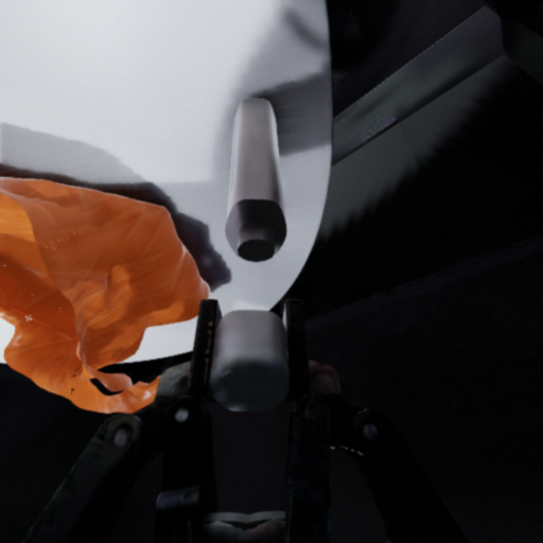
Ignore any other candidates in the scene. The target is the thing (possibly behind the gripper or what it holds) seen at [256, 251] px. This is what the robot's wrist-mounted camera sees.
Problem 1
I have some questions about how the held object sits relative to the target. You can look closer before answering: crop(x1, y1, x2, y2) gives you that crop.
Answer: crop(160, 210, 400, 450)
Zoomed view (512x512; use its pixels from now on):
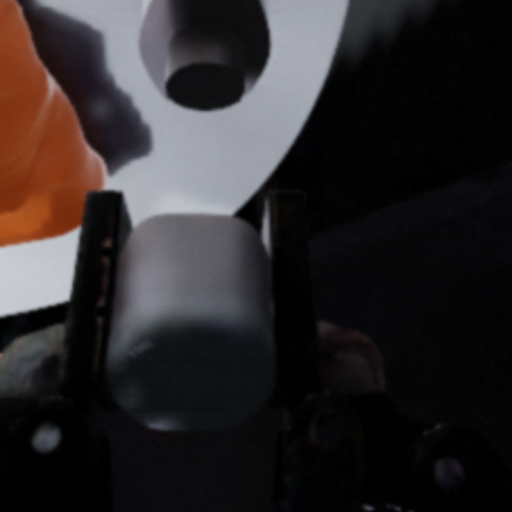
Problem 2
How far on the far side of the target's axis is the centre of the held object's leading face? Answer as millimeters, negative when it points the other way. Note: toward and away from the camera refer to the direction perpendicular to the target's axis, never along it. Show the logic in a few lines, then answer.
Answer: Leading end at [194, 281], target at [205, 88]
Gap along the axis ≈ 42.3 mm
Pushed straight on, it lands at [196, 111]
Its miss has a component of 22.5 px to the far side
Scale that way ≈ 2.6 px/mm
Offset = 22.5 / 2.6 = 8.7 mm
Answer: 8.7
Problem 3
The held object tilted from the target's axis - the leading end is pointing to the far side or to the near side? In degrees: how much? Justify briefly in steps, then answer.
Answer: Leading end at [194, 281]
20 mm back along its center line: [191, 381]
If it were straight, that would be at [193, 387]
The difference has a component of 4.3 px to the near side
At about 1.24 px/mm, that's 4.3 / 1.24 = 3.5 mm
Its rear end leans asin(3.5 / 20) = 10° that way, so its leading end points to the far side
Answer: Far side, 10°
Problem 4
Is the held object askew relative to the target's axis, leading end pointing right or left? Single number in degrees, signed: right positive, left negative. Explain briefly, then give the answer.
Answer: Leading end at [194, 281]
20 mm back along its center line: [191, 381]
If it were straight, that would be at [193, 387]
The difference has a component of 1.6 px left
At about 5.59 px/mm, that's 1.6 / 5.59 = 0.3 mm
Its rear end leans asin(0.3 / 20) = 1° that way, so its leading end points right
Answer: 1
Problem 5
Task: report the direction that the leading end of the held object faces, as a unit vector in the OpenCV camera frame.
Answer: [-0.02, -0.71, 0.70]
